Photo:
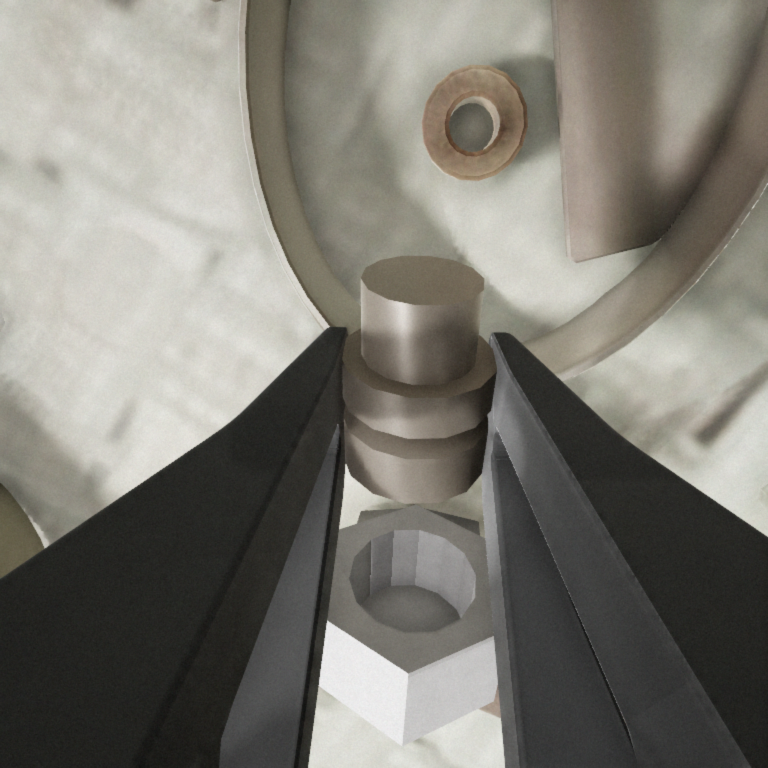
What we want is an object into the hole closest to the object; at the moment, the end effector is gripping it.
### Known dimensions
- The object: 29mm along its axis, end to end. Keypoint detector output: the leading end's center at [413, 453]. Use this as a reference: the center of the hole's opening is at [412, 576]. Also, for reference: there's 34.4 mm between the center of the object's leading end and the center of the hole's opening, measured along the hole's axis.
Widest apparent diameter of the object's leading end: 139 px
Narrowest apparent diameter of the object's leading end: 91 px
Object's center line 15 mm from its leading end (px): [418, 372]
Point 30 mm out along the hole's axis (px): [422, 455]
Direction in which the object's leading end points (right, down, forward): [-0.03, 0.83, 0.55]
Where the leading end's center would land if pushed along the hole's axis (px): [403, 598]
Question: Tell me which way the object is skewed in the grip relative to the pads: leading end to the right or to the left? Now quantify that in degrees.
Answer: 1 degree left
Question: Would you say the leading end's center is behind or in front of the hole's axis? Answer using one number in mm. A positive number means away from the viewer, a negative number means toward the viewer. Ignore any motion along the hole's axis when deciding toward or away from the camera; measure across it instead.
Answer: -5.3
